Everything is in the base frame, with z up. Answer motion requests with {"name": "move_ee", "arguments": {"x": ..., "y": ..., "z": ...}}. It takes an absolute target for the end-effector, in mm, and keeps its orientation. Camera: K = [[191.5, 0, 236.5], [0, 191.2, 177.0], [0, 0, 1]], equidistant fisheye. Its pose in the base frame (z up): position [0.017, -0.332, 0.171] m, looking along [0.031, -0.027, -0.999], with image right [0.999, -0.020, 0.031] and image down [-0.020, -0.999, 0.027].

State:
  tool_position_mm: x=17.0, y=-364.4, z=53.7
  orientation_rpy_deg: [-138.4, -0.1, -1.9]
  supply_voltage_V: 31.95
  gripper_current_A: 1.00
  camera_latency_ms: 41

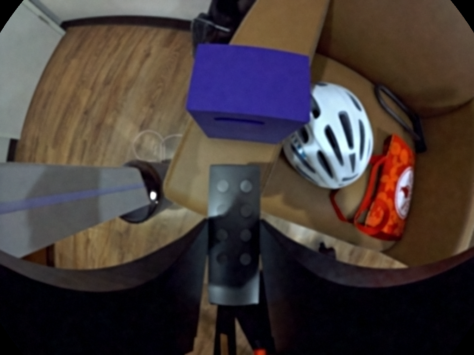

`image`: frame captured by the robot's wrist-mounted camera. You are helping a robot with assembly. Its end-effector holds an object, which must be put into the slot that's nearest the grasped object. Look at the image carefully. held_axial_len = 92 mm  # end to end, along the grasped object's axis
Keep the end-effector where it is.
{"name": "move_ee", "arguments": {"x": 17.0, "y": -364.4, "z": 53.7}}
